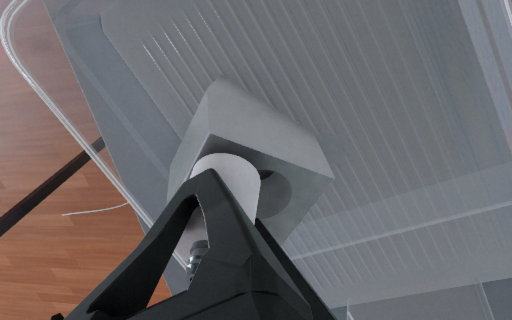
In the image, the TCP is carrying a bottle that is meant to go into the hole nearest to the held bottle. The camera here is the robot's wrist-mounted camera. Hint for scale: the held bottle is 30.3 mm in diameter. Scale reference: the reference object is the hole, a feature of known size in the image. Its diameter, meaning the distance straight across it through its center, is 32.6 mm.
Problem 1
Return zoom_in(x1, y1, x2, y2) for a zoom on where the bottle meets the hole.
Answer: zoom_in(70, 40, 340, 310)
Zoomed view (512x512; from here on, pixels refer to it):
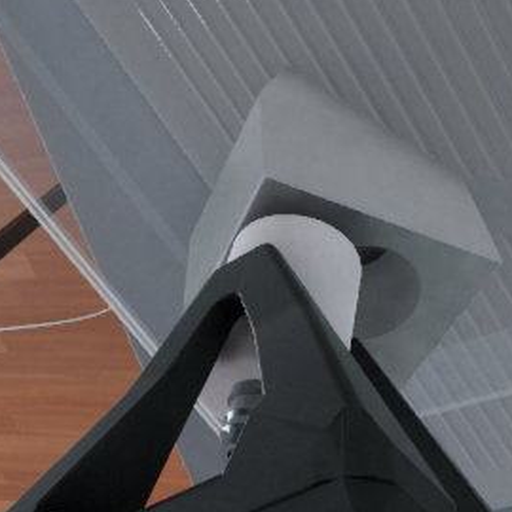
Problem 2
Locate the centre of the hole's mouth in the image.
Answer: [359, 296]
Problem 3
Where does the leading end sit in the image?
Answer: [297, 258]
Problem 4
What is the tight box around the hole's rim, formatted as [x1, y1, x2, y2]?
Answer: [296, 246, 420, 340]
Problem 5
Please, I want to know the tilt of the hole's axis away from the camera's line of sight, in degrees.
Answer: 43
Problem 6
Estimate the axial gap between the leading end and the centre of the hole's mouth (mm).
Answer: 5.2
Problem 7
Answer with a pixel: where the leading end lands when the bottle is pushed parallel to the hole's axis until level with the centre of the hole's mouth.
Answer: [296, 245]
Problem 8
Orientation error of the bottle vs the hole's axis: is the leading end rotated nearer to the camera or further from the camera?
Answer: nearer
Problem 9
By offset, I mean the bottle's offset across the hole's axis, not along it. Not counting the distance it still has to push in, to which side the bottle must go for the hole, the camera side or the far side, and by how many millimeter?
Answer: To the far side, 19.5 mm.
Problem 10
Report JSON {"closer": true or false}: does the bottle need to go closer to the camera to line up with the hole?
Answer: {"closer": false}
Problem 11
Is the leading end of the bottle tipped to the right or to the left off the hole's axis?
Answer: right
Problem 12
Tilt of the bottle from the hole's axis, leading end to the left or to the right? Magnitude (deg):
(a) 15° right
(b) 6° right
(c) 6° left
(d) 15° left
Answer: a
